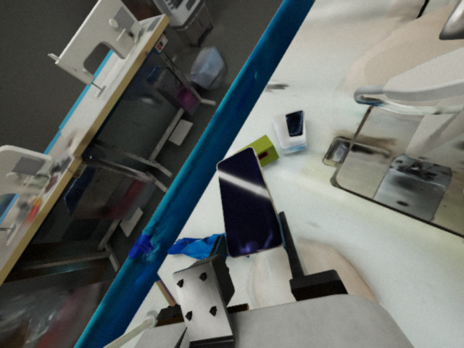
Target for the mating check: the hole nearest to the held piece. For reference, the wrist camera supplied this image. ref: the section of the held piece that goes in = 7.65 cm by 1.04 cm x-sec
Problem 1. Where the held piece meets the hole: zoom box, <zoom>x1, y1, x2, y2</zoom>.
<zoom>150, 40, 360, 250</zoom>
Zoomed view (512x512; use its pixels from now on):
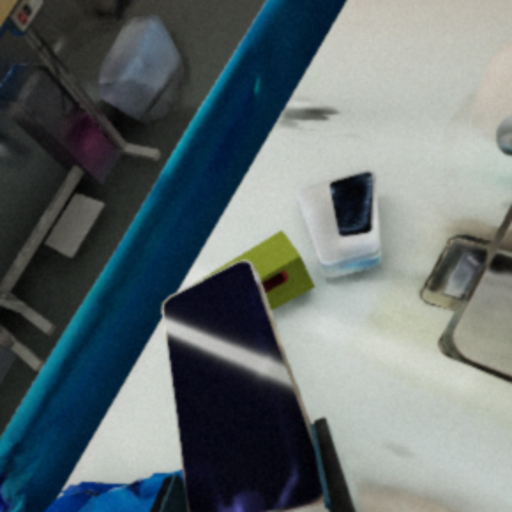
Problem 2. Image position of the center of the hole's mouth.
[242, 300]
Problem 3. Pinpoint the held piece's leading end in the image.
[205, 282]
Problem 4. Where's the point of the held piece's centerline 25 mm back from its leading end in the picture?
[211, 308]
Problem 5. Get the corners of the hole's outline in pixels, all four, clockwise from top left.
[200, 318], [281, 272], [286, 281], [207, 325]
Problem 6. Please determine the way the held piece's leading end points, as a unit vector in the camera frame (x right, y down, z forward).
[-0.16, -0.81, 0.57]
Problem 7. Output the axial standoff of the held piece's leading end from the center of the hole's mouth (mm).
14.8
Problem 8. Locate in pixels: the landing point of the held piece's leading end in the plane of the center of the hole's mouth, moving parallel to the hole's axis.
[201, 270]
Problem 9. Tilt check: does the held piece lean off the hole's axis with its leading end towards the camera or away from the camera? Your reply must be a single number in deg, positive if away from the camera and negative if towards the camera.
-10
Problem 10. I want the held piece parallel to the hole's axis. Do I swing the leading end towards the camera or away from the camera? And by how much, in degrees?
10° away
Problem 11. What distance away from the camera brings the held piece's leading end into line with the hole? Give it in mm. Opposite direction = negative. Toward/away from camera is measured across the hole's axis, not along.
43.9
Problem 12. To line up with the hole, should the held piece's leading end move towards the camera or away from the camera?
away
